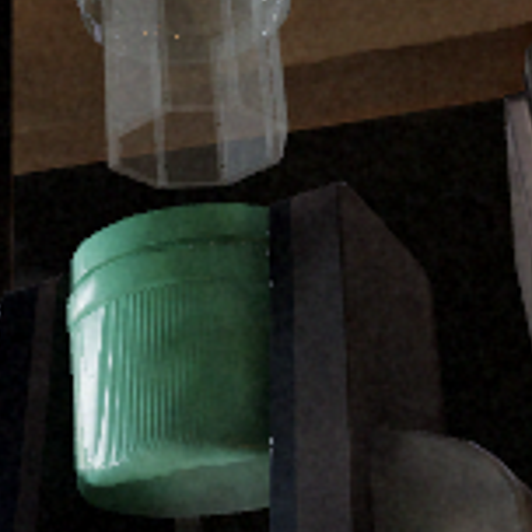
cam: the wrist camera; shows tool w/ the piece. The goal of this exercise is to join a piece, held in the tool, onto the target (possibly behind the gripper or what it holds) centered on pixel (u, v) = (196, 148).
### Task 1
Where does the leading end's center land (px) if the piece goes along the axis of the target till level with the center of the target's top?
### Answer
(189, 128)

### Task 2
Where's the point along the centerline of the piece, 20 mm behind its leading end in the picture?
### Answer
(214, 458)

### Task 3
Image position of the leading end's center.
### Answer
(198, 256)

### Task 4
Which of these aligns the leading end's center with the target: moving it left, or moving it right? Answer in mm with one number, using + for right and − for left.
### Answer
0.6

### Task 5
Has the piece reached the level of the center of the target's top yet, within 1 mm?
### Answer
no

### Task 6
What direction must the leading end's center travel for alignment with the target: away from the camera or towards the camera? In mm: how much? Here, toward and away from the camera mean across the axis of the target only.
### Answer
away, 4.8 mm

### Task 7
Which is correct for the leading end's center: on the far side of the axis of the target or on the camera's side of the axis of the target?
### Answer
camera's side

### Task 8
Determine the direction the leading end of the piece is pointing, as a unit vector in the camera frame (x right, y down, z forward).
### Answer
[-0.11, -0.86, 0.50]

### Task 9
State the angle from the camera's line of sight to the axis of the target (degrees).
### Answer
62.6°

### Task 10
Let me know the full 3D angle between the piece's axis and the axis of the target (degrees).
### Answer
0.5°
